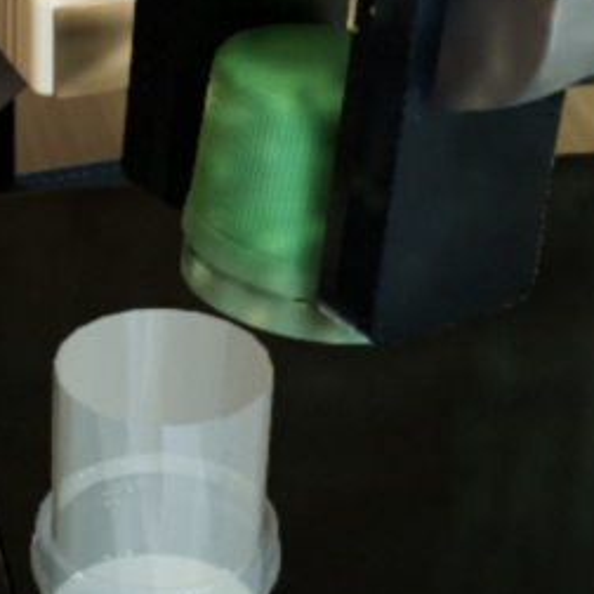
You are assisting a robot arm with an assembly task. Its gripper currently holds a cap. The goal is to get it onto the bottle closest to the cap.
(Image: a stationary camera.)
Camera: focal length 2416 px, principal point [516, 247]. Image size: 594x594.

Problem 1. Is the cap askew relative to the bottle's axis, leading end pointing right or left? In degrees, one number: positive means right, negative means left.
-6
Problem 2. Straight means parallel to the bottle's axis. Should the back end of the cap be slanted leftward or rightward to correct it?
It should be slanted leftward.
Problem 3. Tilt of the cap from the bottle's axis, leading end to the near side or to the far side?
Near side
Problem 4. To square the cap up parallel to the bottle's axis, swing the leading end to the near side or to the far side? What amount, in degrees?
Far side, 5°
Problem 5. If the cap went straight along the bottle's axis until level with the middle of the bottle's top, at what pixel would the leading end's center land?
[304, 356]
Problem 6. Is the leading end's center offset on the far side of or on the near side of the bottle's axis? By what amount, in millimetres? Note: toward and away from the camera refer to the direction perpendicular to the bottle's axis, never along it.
Far side, 2.6 mm
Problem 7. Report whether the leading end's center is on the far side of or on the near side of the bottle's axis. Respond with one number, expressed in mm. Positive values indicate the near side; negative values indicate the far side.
-2.6
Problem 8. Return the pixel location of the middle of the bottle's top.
[164, 364]
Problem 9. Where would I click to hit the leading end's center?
[309, 284]
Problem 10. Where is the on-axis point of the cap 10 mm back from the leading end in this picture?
[327, 190]
